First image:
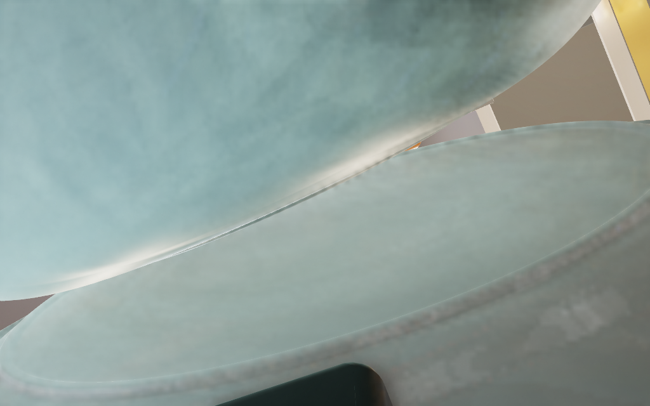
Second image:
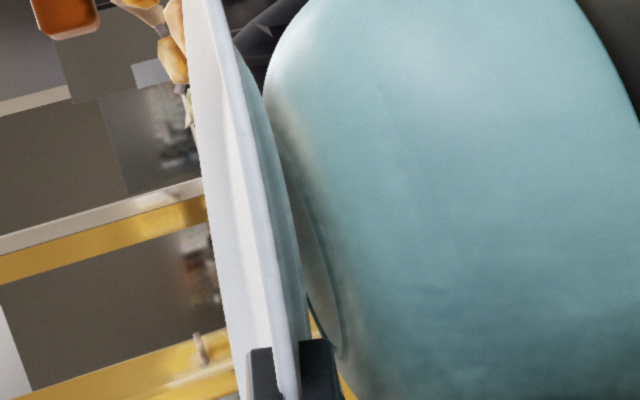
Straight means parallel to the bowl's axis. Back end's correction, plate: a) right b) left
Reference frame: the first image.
a
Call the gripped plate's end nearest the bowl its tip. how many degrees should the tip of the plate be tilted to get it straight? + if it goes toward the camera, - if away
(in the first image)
-3.1°
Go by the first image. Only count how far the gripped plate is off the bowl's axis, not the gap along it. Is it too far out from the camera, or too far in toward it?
Too far out from the camera, 3.5 mm.
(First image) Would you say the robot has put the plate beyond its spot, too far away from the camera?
Yes
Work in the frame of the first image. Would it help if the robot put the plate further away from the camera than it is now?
No
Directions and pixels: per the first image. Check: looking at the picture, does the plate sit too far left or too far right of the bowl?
Too far right
